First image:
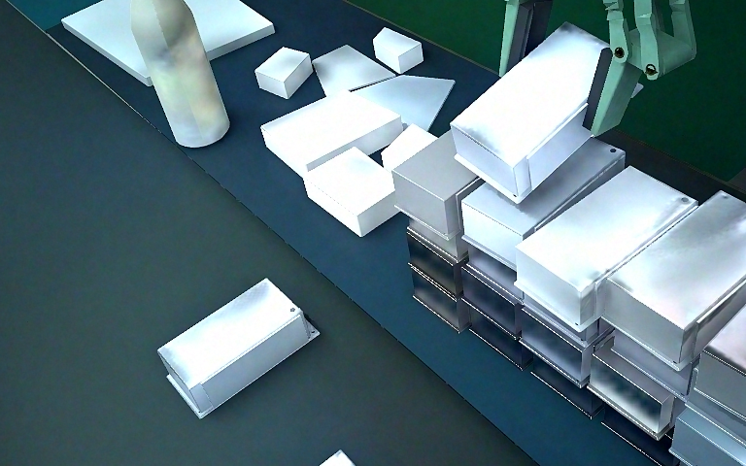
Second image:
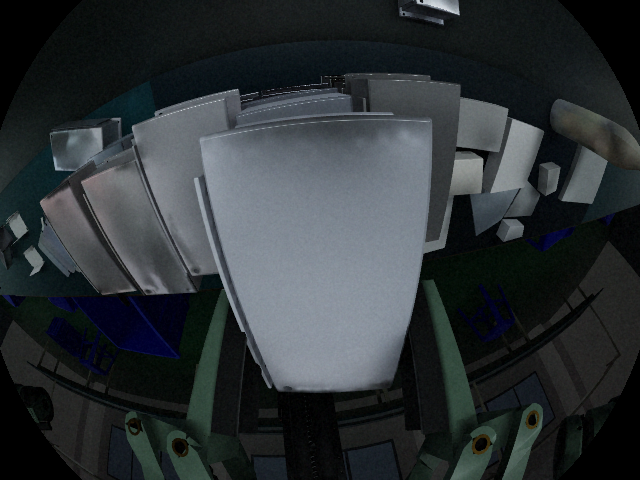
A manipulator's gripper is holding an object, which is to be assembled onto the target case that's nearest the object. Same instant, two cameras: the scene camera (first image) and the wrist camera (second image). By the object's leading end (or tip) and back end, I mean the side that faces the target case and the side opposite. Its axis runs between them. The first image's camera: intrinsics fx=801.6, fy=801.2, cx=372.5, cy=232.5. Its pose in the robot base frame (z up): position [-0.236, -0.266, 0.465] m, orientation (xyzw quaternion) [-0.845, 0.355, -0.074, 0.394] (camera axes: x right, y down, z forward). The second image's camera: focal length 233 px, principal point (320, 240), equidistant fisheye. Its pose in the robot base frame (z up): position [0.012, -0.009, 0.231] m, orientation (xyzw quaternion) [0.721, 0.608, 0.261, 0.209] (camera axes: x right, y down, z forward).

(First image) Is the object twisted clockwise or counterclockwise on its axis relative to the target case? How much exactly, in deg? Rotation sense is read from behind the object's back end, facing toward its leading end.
clockwise, 3°
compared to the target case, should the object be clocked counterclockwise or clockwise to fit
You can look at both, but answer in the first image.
counterclockwise
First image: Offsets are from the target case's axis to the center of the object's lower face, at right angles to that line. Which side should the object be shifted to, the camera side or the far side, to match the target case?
The camera side, 7.1 mm.
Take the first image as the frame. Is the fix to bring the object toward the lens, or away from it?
Toward the lens, 7.1 mm.
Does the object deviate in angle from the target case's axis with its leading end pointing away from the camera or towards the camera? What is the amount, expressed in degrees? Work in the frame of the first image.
away, 15°
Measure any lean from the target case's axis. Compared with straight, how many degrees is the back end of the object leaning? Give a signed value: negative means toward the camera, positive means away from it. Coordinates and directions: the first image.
-15°
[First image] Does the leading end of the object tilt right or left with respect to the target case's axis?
right
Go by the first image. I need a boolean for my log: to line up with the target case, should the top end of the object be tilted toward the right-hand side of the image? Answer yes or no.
yes
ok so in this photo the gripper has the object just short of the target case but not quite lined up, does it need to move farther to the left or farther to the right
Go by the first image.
farther to the left
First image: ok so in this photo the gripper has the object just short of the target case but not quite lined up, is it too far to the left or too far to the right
too far to the right
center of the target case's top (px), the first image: (545, 175)
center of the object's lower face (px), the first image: (548, 122)
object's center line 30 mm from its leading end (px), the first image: (545, 89)
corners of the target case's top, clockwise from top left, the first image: (460, 199), (562, 122), (630, 152), (526, 237)
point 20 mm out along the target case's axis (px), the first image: (545, 150)
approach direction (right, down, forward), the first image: [0.15, 0.72, 0.68]
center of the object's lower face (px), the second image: (324, 262)
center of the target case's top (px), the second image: (306, 204)
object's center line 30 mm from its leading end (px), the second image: (323, 317)
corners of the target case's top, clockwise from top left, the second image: (226, 118), (352, 95), (360, 264), (278, 279)
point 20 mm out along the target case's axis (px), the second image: (310, 227)
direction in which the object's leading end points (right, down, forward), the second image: [0.03, -0.44, 0.90]
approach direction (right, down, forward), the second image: [-0.12, -0.62, 0.78]
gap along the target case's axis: 0.0364 m
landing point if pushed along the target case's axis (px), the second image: (314, 214)
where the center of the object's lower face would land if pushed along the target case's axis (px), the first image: (548, 168)
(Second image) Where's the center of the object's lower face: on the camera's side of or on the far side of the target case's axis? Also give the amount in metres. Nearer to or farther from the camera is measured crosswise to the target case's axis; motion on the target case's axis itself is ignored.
far side, 0.0065 m
